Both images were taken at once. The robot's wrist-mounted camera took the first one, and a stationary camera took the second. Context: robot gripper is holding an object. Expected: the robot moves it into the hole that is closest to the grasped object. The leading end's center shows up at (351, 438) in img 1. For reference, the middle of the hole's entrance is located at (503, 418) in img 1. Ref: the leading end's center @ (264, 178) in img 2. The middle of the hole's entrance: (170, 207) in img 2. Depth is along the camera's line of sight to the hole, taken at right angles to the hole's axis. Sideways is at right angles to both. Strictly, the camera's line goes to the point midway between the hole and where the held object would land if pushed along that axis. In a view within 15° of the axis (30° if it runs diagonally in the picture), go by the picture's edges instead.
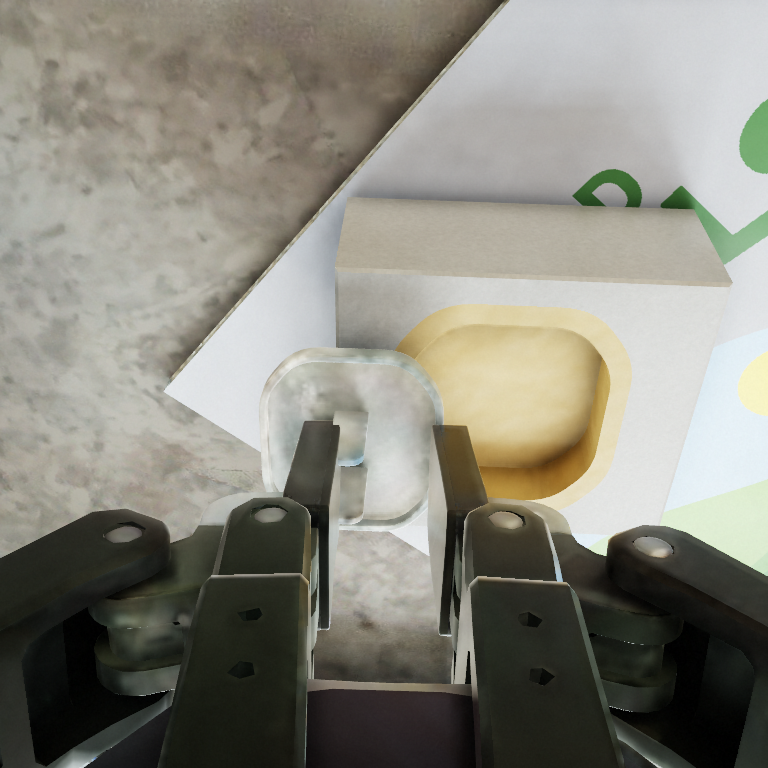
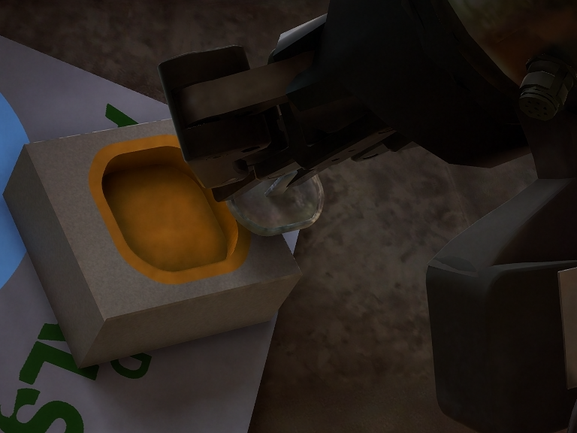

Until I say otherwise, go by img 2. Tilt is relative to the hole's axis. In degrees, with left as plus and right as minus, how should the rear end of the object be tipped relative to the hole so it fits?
+5°
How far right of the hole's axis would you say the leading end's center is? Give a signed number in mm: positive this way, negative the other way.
20.8
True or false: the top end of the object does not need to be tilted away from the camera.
False
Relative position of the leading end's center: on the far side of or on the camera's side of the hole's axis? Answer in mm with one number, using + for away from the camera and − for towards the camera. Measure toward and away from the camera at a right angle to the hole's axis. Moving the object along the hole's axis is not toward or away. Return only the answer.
21.2
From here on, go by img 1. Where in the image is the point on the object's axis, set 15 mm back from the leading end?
(346, 486)
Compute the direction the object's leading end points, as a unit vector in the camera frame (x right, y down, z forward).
[0.03, -0.50, 0.87]
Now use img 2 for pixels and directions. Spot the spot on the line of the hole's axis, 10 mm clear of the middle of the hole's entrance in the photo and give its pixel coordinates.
(180, 189)
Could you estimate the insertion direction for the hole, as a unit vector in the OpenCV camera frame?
[-0.36, 0.54, 0.76]
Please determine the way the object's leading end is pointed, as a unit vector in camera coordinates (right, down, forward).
[-0.40, 0.43, 0.81]
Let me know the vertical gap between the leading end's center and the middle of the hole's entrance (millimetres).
10.6 mm
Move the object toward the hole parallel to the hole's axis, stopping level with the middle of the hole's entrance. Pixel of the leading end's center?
(253, 196)
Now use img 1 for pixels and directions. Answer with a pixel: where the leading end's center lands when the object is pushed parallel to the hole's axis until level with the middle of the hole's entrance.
(356, 403)
